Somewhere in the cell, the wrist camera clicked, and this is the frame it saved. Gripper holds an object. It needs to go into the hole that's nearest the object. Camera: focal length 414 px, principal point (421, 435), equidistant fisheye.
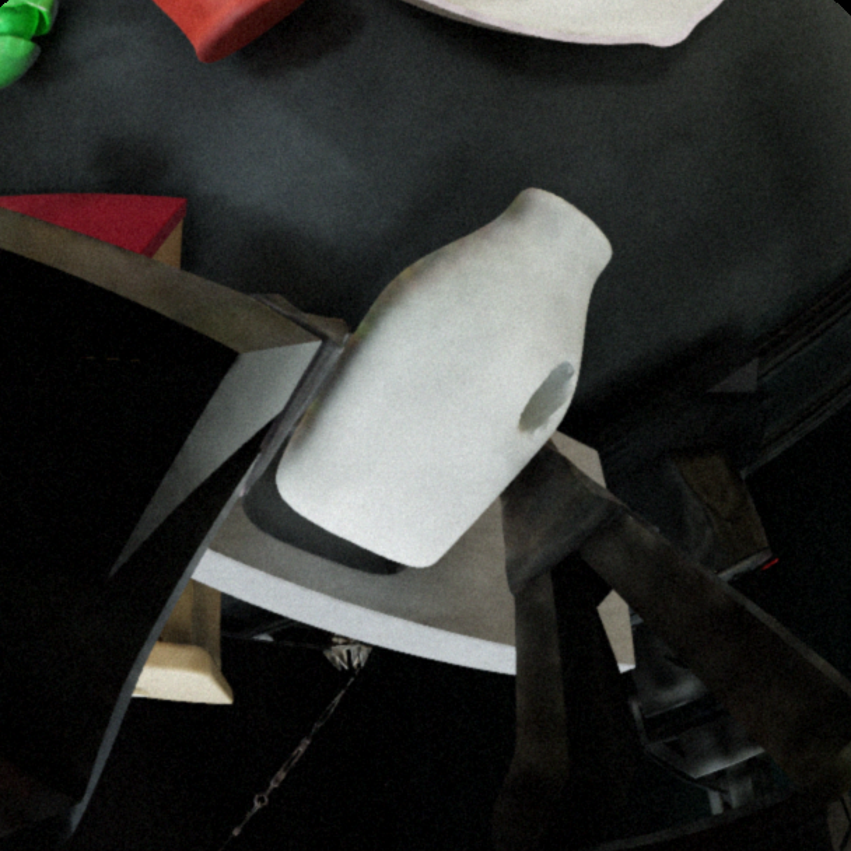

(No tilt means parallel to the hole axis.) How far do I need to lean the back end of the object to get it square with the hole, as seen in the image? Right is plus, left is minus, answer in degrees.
-5°

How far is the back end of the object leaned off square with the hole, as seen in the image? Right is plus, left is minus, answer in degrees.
5°

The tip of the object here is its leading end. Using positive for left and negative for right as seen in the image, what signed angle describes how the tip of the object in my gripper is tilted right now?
5°

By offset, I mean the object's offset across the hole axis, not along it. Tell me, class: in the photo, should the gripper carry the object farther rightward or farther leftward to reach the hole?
It should carry it farther leftward.

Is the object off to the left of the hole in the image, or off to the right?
It's off to the right.

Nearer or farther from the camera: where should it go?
farther

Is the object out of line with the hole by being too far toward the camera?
Yes

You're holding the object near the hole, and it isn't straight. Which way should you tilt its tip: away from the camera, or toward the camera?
away

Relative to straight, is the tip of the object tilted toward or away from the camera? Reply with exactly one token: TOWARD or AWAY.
TOWARD
